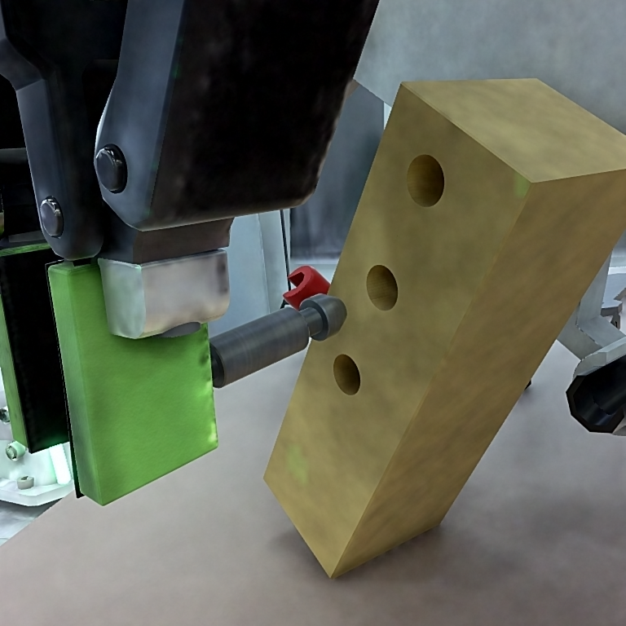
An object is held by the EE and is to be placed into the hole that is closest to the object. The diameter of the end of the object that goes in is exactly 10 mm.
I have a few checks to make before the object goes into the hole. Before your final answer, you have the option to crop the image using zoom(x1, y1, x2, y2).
zoom(180, 160, 450, 430)
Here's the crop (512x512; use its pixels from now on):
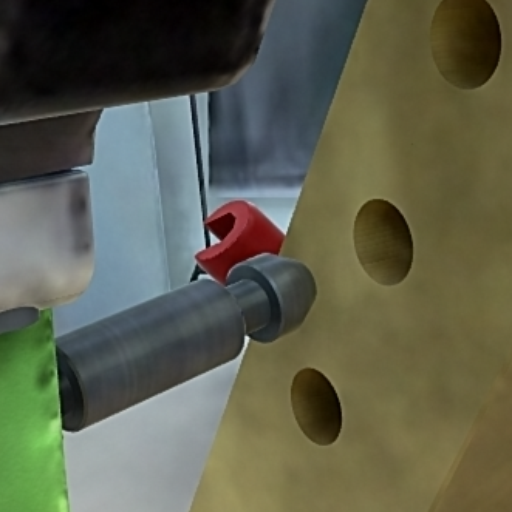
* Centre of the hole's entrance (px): (382, 242)
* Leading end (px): (299, 283)
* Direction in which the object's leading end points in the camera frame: [0.72, -0.30, 0.63]
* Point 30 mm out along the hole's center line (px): (183, 289)
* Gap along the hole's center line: 12.9 mm
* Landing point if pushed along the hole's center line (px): (379, 263)
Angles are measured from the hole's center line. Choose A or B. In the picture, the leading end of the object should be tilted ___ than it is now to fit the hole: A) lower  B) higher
A
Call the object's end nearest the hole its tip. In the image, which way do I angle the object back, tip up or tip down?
Tip down
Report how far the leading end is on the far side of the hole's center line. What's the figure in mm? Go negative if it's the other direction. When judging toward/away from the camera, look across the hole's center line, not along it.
+1.6
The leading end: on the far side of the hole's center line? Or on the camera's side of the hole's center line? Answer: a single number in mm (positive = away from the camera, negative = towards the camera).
+1.6
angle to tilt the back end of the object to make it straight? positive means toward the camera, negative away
-4°
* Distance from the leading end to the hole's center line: 2.9 mm
